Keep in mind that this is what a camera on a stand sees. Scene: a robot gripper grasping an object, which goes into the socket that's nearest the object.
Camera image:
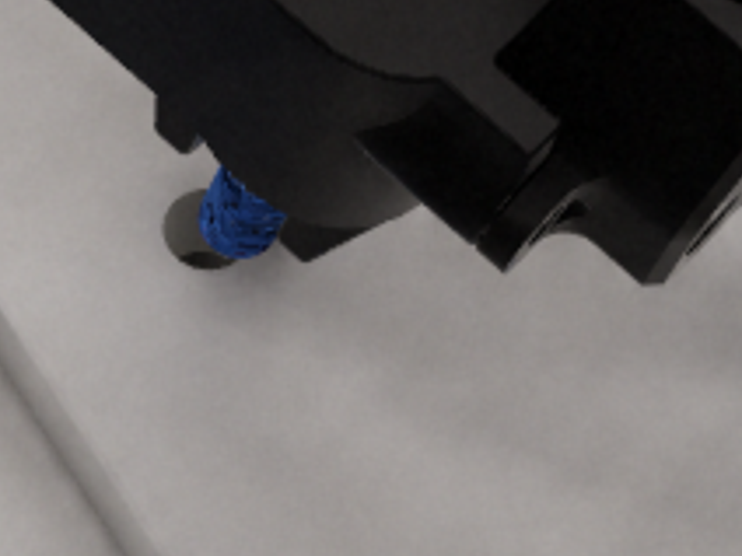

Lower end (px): (236, 224)
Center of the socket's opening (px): (207, 228)
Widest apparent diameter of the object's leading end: 81 px
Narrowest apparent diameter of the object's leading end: 73 px
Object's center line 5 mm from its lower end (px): (246, 205)
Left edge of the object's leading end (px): (196, 218)
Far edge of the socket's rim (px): (211, 189)
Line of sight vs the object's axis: 26 degrees
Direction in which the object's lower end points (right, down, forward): [-0.24, 0.36, 0.90]
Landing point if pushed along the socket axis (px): (236, 232)
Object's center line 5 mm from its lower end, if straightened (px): (238, 201)

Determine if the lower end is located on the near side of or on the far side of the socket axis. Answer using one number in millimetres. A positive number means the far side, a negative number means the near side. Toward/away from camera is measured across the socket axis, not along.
-0.2

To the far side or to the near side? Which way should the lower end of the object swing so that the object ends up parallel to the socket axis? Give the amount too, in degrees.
3 degrees to the near side

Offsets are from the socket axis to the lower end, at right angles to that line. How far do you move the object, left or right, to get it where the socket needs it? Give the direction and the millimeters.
2.9 mm left

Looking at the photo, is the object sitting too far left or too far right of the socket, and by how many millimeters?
Too far right, 2.9 mm

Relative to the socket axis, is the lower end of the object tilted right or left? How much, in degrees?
9 degrees left

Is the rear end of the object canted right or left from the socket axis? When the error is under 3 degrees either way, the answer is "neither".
Right
